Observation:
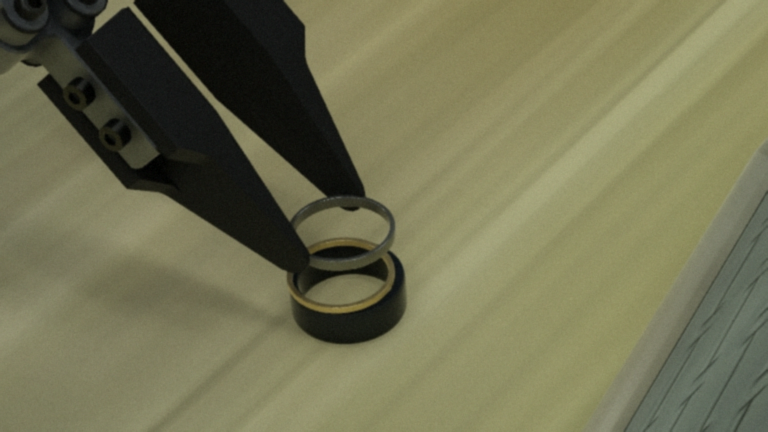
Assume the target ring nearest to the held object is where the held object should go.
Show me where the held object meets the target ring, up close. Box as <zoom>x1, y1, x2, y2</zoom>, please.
<zoom>230, 170, 420, 360</zoom>
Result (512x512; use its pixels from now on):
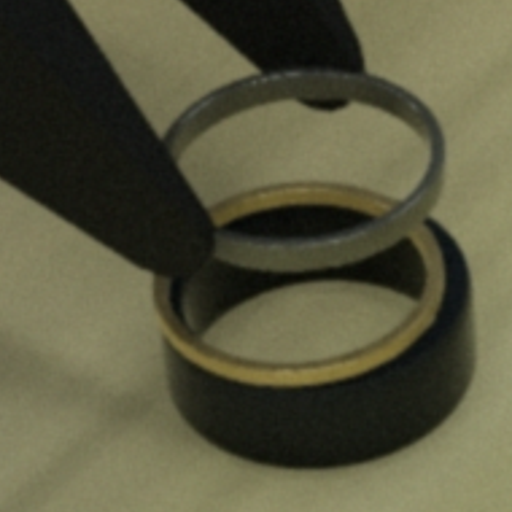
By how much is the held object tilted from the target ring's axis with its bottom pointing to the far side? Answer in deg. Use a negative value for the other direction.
-0.8
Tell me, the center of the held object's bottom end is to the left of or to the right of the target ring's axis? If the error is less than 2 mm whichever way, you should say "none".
none
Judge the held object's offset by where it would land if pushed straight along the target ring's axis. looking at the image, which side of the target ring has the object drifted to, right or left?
right
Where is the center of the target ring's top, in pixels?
(297, 272)
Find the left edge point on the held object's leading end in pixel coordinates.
(157, 195)
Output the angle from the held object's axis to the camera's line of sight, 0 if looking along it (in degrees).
51.8
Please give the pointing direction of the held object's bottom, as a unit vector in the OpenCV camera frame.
[0.07, 0.79, 0.61]
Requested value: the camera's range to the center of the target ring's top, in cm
42.9 cm
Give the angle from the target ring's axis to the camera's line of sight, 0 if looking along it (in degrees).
50.1
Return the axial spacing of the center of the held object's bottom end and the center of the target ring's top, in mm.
8.8
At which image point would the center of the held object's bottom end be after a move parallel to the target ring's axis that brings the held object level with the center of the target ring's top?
(311, 273)
